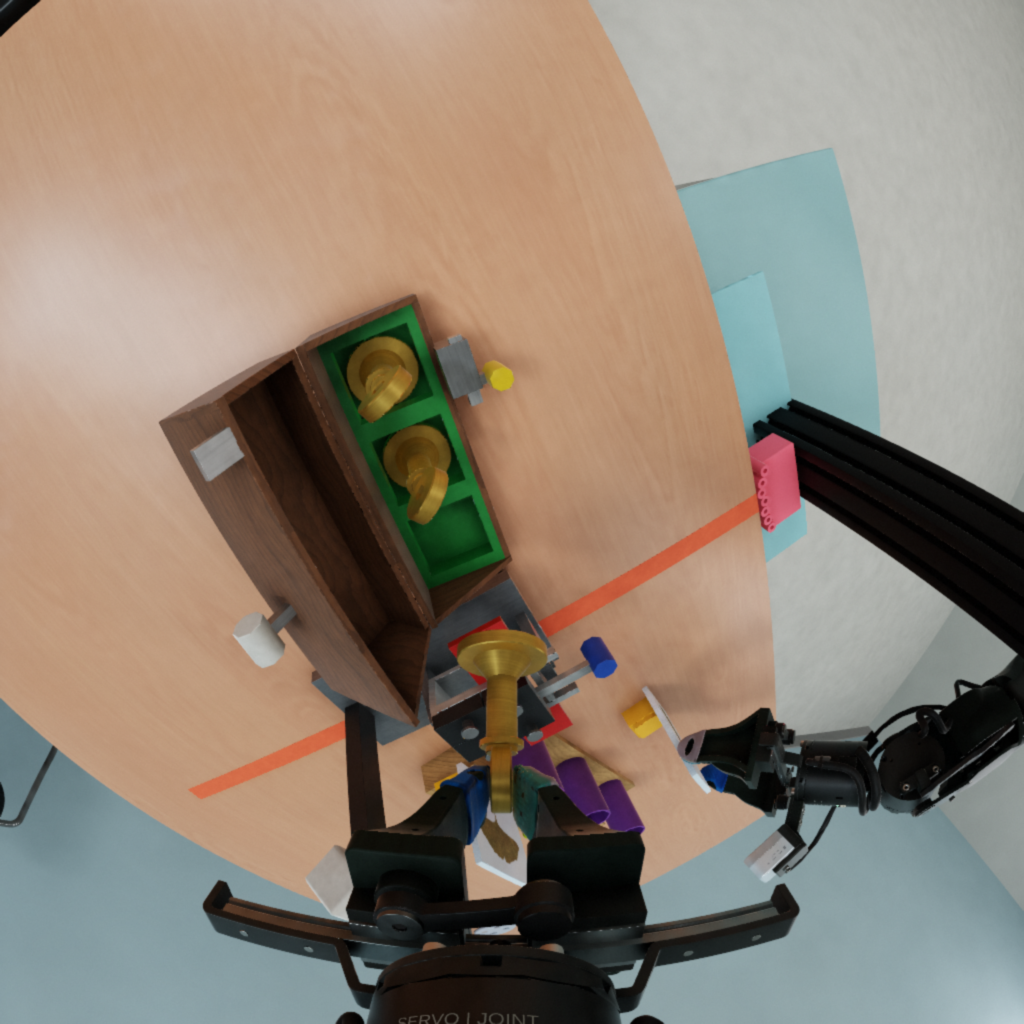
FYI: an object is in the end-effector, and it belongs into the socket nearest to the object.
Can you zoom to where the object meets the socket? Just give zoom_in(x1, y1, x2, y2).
zoom_in(290, 400, 830, 940)
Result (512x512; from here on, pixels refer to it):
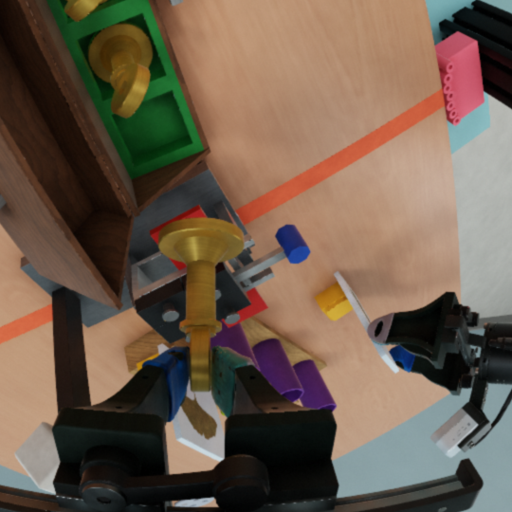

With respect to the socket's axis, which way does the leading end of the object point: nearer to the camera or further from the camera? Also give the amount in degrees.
19° nearer

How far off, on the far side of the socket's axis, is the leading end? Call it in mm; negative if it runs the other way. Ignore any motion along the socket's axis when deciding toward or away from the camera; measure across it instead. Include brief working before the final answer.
Leading end at [201, 236], socket at [152, 130]
Gap along the axis ≈ 105.6 mm
Pushed straight in, it lands at [161, 129]
Its miss has a component of 2.4 px further from the camera
Scale that way ≈ 1.32 px/mm
Offset = 2.4 / 1.32 = 1.8 mm
=> 1.8

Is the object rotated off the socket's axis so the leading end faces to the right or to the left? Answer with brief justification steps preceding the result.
Leading end at [201, 236]
50 mm back along its center line: [200, 339]
If it were straight, that would be at [232, 317]
The difference has a component of 38.4 px to the left
At about 2.44 px/mm, that's 38.4 / 2.44 = 15.7 mm
Its rear end leans asin(15.7 / 50) = 18° that way, so its leading end points to the right
=> Right
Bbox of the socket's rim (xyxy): [108, 89, 193, 167]
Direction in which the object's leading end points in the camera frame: [0.00, -0.75, 0.66]
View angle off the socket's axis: 30°
